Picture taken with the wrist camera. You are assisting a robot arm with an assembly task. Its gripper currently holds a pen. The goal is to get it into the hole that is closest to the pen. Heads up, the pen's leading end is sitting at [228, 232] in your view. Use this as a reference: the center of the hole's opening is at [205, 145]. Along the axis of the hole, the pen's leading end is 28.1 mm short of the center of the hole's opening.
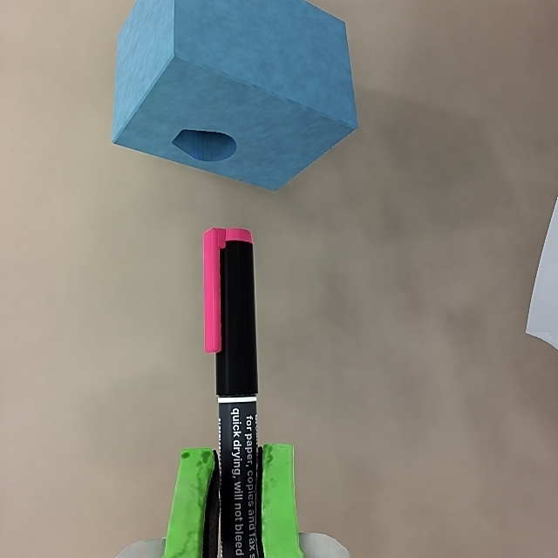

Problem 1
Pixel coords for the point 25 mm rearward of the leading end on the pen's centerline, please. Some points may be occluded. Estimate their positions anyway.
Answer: [230, 321]

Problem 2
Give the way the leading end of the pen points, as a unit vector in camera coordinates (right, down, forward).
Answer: [-0.04, -0.98, 0.18]

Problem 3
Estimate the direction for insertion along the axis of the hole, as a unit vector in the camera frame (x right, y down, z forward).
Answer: [-0.06, -0.93, 0.35]

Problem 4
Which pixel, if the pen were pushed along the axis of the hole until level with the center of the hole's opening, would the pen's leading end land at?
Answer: [226, 146]

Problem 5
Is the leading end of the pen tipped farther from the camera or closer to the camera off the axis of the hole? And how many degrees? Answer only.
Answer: 10 degrees closer

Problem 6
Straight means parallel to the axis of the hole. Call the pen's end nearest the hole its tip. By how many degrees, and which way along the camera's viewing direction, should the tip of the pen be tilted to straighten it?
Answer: 10° away from the camera

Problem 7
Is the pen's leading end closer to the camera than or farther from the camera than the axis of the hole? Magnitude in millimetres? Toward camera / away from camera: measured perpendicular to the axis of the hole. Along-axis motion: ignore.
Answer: 0.4 mm farther

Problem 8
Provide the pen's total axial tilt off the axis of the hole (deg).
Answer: 10
